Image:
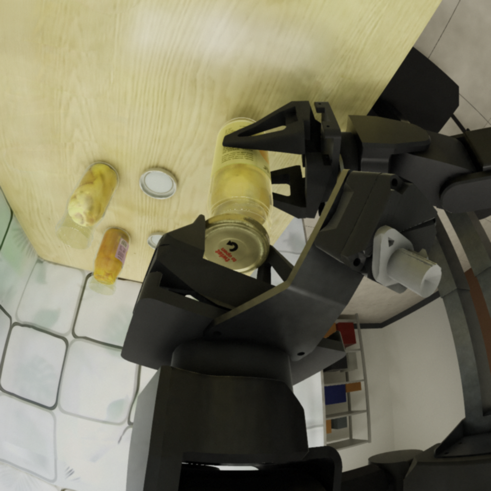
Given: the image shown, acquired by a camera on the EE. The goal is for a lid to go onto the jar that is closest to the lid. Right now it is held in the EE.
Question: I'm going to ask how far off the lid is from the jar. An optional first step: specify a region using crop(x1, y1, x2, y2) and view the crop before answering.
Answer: crop(150, 160, 290, 300)
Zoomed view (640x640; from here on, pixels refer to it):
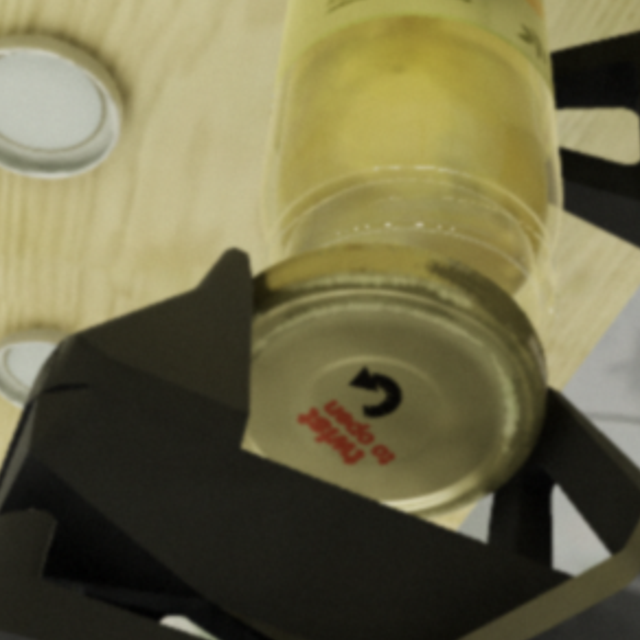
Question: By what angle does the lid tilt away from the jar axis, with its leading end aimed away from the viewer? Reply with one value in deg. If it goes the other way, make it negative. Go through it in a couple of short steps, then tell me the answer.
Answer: Leading end at (375, 380)
10 mm back along its center line: (372, 422)
If it were straight, that would be at (373, 431)
The difference has a component of 7.6 px toward the viewer
At about 3.4 px/mm, that's 7.6 / 3.4 = 2.2 mm
Its tail end leans asin(2.2 / 10) = 13° that way, so its leading end points away from the viewer
Answer: 13
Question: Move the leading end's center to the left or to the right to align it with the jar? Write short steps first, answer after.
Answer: Leading end at (375, 380), jar at (408, 322)
Gap along the axis ≈ 12.1 mm
Pushed straight on, it lands at (377, 321)
Its miss has a component of 30.2 px to the left
Scale that way ≈ 5.88 px/mm
Offset = 30.2 / 5.88 = 5.1 mm
Answer: Right
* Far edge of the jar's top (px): (403, 405)
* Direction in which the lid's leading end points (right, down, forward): [0.01, -0.68, 0.74]
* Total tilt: 13°
